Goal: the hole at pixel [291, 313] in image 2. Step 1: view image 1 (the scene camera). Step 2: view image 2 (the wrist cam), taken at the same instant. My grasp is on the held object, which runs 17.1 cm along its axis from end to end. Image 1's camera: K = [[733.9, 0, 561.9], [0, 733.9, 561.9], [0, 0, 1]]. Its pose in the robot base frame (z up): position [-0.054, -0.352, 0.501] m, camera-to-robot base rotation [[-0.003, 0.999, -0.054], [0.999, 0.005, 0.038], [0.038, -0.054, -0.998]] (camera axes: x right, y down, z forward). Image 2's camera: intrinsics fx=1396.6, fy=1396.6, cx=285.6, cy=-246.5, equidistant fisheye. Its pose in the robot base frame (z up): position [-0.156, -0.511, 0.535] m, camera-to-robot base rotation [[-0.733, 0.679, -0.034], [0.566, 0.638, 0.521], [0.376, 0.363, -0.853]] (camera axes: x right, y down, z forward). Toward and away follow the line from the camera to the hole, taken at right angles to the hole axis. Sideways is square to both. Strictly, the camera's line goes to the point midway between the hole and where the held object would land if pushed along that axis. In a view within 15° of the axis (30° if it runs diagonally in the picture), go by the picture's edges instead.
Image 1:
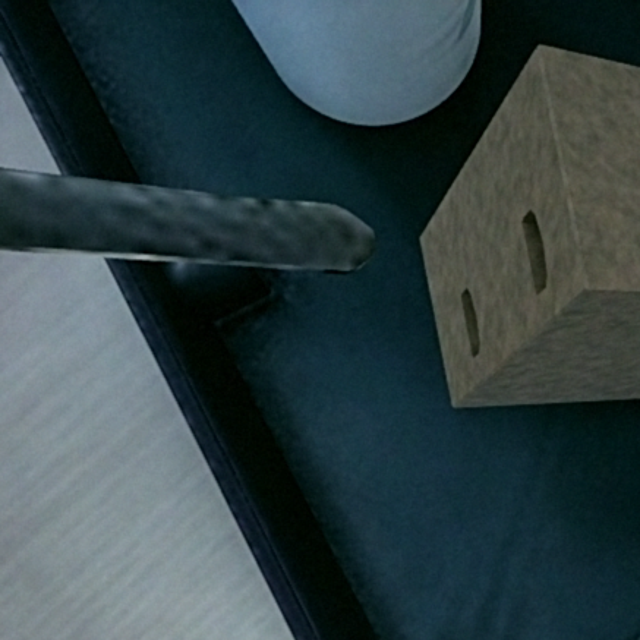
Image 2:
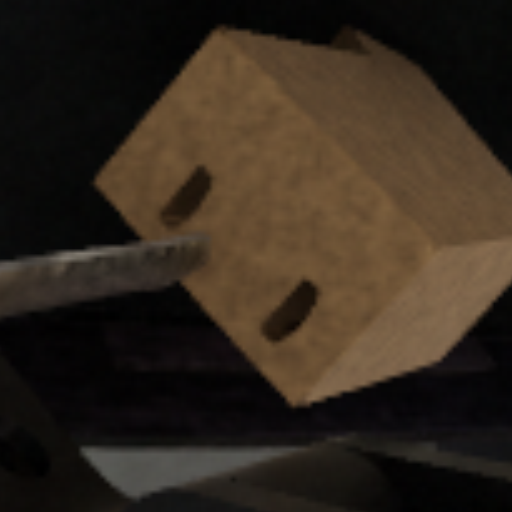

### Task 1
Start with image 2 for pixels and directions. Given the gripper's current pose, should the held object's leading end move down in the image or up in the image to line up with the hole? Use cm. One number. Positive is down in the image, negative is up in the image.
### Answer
1.0
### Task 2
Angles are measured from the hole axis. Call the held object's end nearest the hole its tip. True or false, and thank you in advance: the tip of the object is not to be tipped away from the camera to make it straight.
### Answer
True
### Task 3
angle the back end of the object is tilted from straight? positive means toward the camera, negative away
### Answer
+2.2°
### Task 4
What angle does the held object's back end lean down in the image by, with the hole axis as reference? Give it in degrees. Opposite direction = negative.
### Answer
3.4
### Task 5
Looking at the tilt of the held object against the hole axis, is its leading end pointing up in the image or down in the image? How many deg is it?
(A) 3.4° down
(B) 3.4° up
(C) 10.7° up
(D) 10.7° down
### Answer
B
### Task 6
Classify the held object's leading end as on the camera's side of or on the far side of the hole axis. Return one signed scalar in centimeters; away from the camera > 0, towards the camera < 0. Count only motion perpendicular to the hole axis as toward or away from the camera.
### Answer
0.2
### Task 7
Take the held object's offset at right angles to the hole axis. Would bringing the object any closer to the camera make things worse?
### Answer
No
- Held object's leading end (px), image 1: (373, 241)
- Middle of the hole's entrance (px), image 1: (535, 250)
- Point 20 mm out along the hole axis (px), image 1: (406, 241)
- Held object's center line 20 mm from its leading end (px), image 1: (224, 226)
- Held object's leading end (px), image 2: (202, 258)
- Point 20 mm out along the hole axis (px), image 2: (227, 325)
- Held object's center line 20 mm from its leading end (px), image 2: (129, 272)
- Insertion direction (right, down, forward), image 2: [0.45, 0.27, 0.85]
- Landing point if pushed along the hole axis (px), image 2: (272, 252)
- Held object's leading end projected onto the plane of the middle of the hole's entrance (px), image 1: (504, 250)
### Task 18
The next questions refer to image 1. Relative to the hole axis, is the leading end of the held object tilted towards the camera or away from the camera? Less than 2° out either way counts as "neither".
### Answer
Away
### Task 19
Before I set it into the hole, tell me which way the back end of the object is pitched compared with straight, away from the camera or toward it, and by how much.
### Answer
Toward the camera by 3.7°
